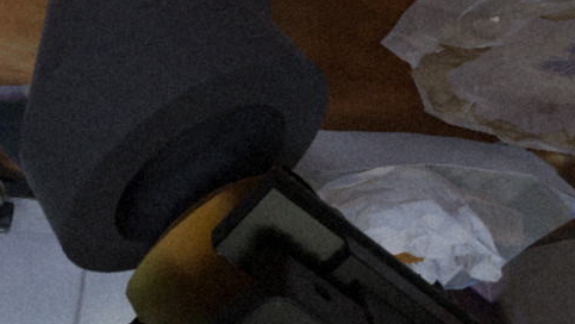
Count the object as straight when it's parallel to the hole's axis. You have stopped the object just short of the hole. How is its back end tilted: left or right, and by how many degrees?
Right, 6°
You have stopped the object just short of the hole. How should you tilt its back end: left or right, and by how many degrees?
Left, 6°
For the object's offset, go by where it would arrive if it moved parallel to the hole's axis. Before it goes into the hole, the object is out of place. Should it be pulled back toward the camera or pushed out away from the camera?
Pulled back
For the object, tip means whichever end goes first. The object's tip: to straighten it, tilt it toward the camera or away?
Away, by 4°.
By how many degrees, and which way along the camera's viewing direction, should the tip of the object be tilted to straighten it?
4° away from the camera
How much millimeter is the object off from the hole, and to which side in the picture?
12.0 mm to the left
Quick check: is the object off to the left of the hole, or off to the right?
It's off to the left.
